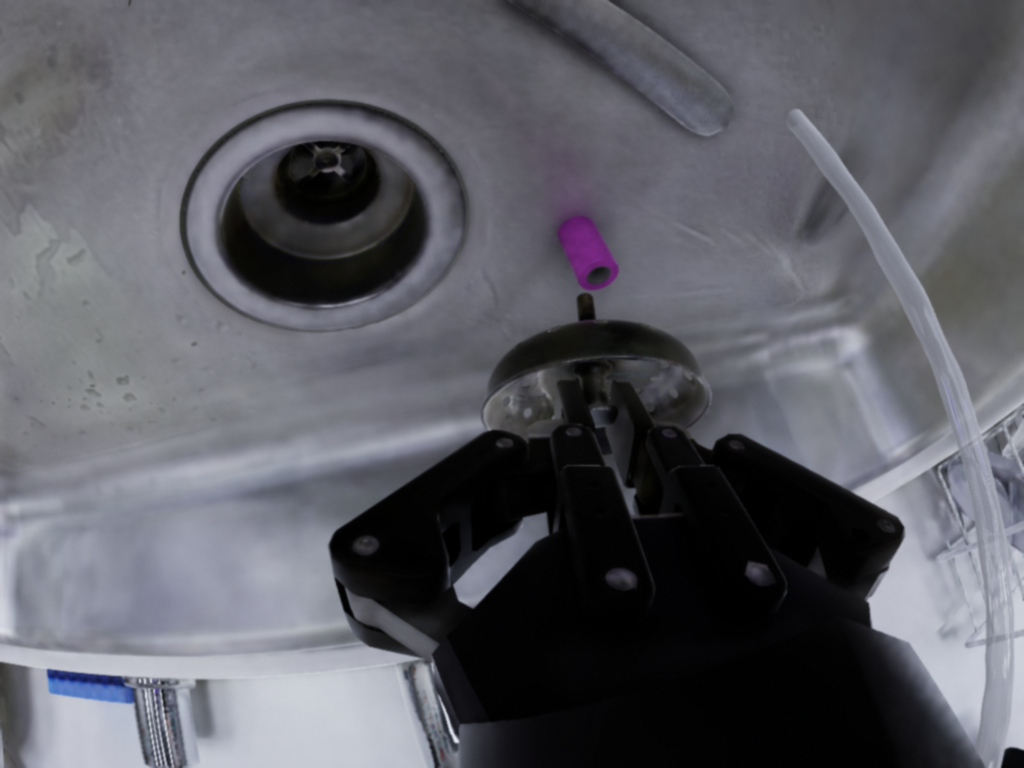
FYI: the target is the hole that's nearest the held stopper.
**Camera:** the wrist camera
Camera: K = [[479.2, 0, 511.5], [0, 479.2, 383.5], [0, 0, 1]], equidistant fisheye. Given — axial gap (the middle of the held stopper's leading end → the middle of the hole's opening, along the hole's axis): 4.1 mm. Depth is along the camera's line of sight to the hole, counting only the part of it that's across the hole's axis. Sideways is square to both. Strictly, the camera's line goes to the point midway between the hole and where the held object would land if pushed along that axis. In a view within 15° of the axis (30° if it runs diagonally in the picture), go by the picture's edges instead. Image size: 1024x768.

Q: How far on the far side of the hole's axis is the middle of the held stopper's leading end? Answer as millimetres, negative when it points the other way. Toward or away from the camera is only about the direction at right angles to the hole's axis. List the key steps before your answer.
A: Leading end at (584,296), hole at (598,275)
Gap along the axis ≈ 4.1 mm
Pushed straight in, it lands at (581,289)
Its miss has a component of 5.2 px away from the camera
Scale that way ≈ 1.57 px/mm
Offset = 5.2 / 1.57 = 3.3 mm
Answer: 3.3
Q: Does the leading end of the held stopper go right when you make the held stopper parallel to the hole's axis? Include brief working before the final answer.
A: Leading end at (584,296)
50 mm back along its center line: (596,412)
If it were straight, that would be at (631,405)
The difference has a component of 34.4 px left
At about 2.92 px/mm, that's 34.4 / 2.92 = 11.8 mm
Its tail end leans asin(11.8 / 50) = 14° that way, so its leading end points right
Answer: No
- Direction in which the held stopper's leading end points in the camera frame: [-0.01, -0.88, 0.47]
